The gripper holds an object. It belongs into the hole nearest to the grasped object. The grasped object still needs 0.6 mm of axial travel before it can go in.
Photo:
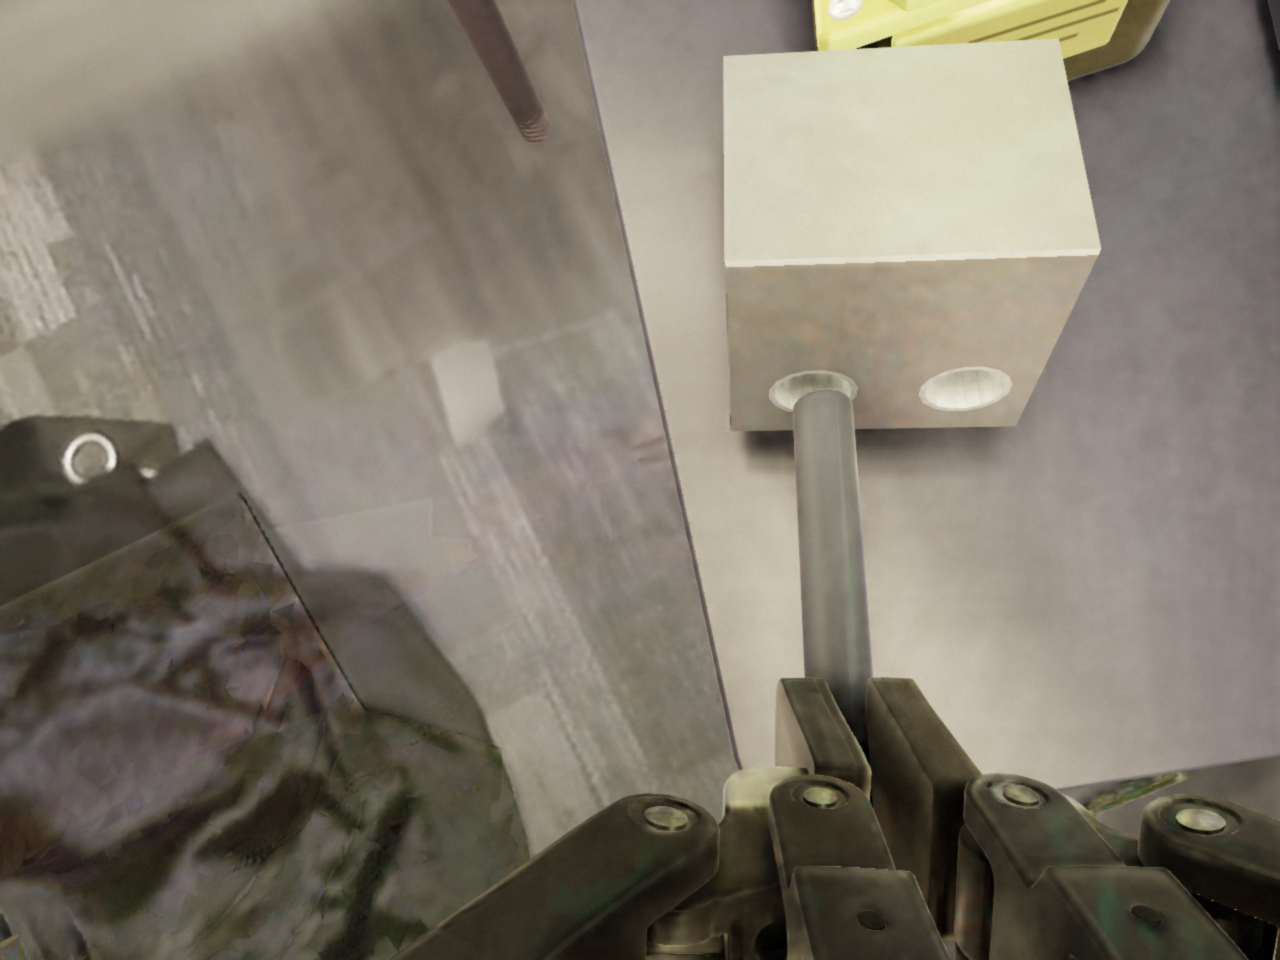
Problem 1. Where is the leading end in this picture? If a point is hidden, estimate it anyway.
(822, 399)

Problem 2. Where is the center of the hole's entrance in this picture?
(812, 392)

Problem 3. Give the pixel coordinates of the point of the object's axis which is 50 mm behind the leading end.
(839, 652)

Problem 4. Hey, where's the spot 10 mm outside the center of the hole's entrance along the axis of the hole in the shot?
(815, 439)

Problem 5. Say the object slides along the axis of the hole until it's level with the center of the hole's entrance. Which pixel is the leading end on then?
(822, 396)

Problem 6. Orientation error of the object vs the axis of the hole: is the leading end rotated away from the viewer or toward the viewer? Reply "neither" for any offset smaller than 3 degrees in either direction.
neither

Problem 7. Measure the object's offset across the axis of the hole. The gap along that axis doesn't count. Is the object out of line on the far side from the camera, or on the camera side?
On the far side from the camera, 1.6 mm.

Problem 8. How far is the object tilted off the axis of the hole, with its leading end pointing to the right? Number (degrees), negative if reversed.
-0.6

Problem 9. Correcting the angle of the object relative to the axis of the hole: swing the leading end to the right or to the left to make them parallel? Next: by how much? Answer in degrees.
right, 0.6 degrees

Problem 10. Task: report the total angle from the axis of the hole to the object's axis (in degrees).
1.2 degrees
